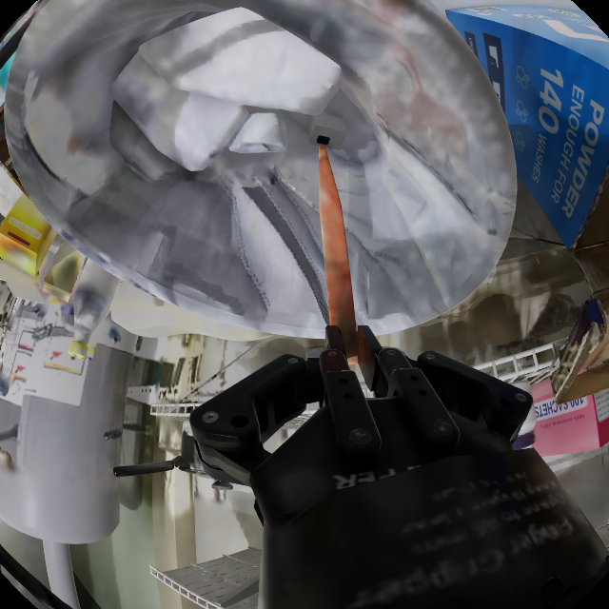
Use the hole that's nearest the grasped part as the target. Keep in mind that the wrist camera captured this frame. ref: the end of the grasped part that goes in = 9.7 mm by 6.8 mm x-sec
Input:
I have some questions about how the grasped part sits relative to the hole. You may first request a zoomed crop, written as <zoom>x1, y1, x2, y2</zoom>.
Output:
<zoom>270, 100, 370, 200</zoom>
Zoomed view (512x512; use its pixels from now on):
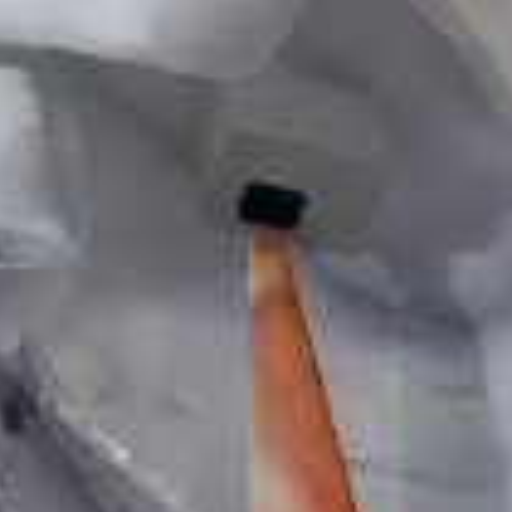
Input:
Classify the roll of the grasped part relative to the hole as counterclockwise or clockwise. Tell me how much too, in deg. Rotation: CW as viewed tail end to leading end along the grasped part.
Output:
Hard to tell from this view: somewhere between 8° counterclockwise and 36° counterclockwise. A closer look or another angle would help.
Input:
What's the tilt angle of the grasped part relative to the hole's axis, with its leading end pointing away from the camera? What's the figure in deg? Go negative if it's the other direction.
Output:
-7
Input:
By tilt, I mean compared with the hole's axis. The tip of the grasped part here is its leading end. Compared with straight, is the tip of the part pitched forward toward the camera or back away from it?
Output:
The tip is pitched forward toward the camera.
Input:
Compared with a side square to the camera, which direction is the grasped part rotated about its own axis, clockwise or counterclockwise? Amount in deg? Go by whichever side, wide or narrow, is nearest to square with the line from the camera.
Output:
Unclear from this view: somewhere between 17° clockwise and 11° counterclockwise. I'd look again from closer, or from another side.
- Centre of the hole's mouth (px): [271, 206]
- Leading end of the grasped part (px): [264, 241]
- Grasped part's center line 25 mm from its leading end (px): [275, 319]
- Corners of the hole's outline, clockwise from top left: [248, 182], [305, 194], [293, 230], [237, 218]
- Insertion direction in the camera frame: [-0.02, -0.88, 0.48]
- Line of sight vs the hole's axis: 28°
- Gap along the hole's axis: 15.0 mm
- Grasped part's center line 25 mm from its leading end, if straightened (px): [273, 305]
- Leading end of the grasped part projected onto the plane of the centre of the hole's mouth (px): [259, 207]
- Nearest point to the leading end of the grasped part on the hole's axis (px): [276, 240]
